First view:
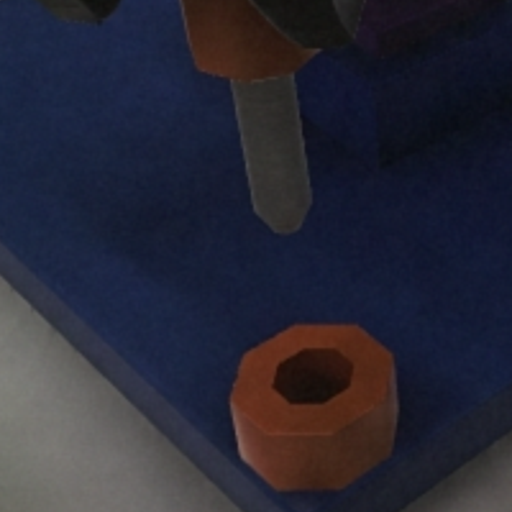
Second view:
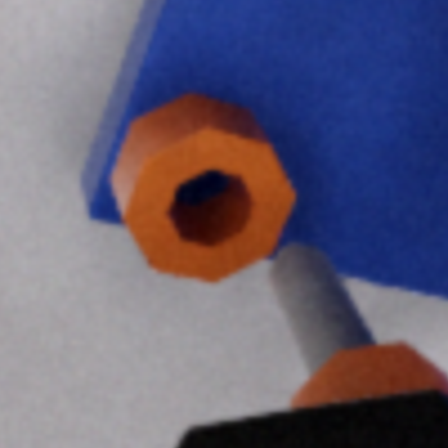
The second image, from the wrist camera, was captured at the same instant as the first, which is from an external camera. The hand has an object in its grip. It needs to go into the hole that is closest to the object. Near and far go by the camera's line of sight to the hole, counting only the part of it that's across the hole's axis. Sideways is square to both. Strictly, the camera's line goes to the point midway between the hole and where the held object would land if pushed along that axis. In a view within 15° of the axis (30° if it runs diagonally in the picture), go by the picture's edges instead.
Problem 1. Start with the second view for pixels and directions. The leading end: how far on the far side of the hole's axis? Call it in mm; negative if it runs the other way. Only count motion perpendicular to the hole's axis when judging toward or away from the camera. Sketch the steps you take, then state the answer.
The second view: leading end at (291, 256), hole at (211, 208)
The first view: leading end at (286, 226), hole at (313, 375)
Let g be the gap along the axis, d the offset away from the second view's camera, and s the offset to the right in the second view
s ≈ 5.8 mm
In the second view it looks 8.1 mm out along the axis: 0.49 g + 0.87 d - 0.03 s = 8.1
In the first view it looks 19.4 mm out along the axis: 0.69 g - 0.21 d + 0.69 s = 19.4
Solving: g = 21.5 mm, d = -2.6 mm
=> -2.6
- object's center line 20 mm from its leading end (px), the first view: (266, 102)
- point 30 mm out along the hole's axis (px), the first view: (290, 206)
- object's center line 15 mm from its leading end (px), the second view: (328, 331)
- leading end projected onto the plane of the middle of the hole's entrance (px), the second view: (246, 171)
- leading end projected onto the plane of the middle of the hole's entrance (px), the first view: (303, 344)
